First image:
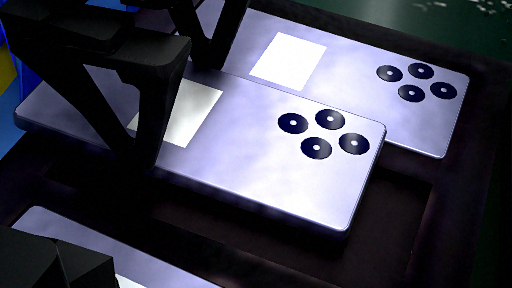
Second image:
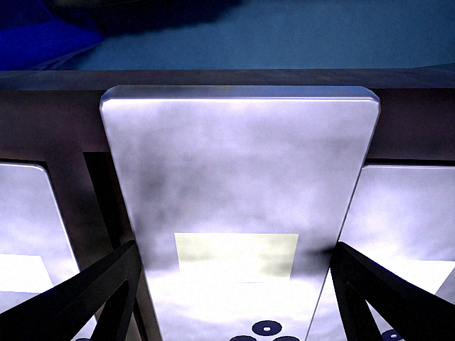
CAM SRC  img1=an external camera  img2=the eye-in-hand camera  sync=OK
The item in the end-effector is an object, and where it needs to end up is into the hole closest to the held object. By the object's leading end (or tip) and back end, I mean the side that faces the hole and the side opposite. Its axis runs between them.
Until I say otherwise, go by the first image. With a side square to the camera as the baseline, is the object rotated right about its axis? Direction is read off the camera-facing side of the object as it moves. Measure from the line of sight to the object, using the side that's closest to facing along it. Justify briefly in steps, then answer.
Across its leading end, its midline runs from (54, 81) to (366, 187)
Square to the camera, that would run from (31, 117) to (371, 145)
So it's rolled about 20° left
Answer: No
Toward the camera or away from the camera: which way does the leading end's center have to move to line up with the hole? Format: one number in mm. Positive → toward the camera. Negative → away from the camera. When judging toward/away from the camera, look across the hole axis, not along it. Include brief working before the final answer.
The first image: leading end at (203, 132), hole at (243, 180)
The second image: leading end at (234, 264), hole at (201, 289)
Let g be the gap along the axis, d the offset away from the first image's camera, and s the offset to the right in the first image
s ≈ -20.3 mm
In the first image it looks 20.4 mm out along the axis: 0.7 g + 0.71 d + 0.03 s = 20.4
In the second image it looks -11.1 mm out along the axis: 0.84 g - 0.23 d + 0.49 s = -11.1
Solving: g = 5.3 mm, d = 24.4 mm
Answer: 24.4
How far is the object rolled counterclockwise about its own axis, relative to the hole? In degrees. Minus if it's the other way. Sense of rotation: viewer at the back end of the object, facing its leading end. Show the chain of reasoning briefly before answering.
Across its leading end, its midline runs from (54, 81) to (366, 187)
Matched to the hole, that would run from (55, 79) to (365, 189)
So it's rolled about 1° counterclockwise
Answer: 1
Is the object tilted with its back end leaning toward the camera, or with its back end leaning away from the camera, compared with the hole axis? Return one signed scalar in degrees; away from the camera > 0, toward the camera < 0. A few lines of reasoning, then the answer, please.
If it were straight, the object would be seen about 48° from end-on
It's seen about 47° from end-on
Its back end leans 48 - 47 = 1° toward the camera, so its leading end points away from the camera
Answer: -1
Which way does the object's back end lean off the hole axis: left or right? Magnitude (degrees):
Right, 1°
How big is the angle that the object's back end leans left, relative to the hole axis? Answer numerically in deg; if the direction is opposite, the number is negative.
-1
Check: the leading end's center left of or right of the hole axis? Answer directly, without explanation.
Left
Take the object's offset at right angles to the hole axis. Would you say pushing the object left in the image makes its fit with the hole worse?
Yes
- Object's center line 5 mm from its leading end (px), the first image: (204, 124)
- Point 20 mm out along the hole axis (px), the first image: (247, 148)
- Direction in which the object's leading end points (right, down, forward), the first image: [-0.11, 0.72, 0.68]
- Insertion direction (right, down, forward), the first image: [-0.10, 0.73, 0.68]
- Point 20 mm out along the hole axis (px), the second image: (197, 329)
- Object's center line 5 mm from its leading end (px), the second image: (235, 274)
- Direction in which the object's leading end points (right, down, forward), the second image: [0.01, -0.59, 0.81]
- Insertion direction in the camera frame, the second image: [0.01, -0.58, 0.82]
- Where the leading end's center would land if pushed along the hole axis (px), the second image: (234, 254)
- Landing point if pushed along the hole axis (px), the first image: (203, 140)
